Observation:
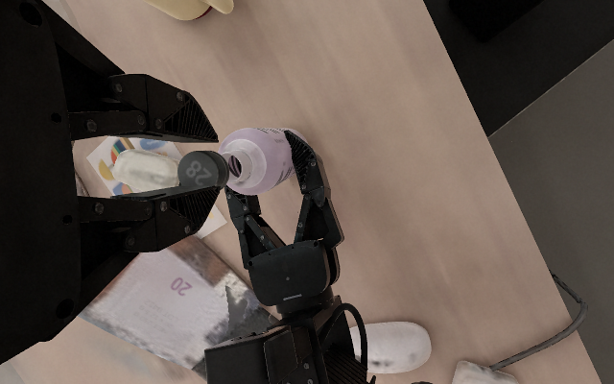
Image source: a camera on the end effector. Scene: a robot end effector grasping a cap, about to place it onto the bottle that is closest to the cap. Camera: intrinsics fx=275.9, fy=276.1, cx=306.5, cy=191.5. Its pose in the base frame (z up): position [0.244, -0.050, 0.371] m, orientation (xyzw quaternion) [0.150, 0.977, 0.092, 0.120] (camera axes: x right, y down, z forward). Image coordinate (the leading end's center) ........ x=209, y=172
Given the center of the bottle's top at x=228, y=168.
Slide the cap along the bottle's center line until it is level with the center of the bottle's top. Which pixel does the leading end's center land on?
x=223, y=168
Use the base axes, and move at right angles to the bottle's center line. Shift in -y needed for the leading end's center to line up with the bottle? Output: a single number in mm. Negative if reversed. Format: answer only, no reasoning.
-1
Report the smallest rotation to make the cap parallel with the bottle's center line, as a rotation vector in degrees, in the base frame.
[-4, 7, 0]
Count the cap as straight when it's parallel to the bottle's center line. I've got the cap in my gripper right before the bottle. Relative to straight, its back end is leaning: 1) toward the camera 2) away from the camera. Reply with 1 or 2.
1
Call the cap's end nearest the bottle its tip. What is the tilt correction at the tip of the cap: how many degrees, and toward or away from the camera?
7° toward the camera
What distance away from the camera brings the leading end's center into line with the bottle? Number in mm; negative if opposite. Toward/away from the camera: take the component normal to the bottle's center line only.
-4
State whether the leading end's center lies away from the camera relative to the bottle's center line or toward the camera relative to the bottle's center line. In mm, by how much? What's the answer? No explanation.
4 mm away
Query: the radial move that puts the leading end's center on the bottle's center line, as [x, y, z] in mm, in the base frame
[-4.3, 1.3, 0.0]
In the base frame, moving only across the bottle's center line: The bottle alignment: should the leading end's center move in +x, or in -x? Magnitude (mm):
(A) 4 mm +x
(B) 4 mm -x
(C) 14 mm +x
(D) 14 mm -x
B
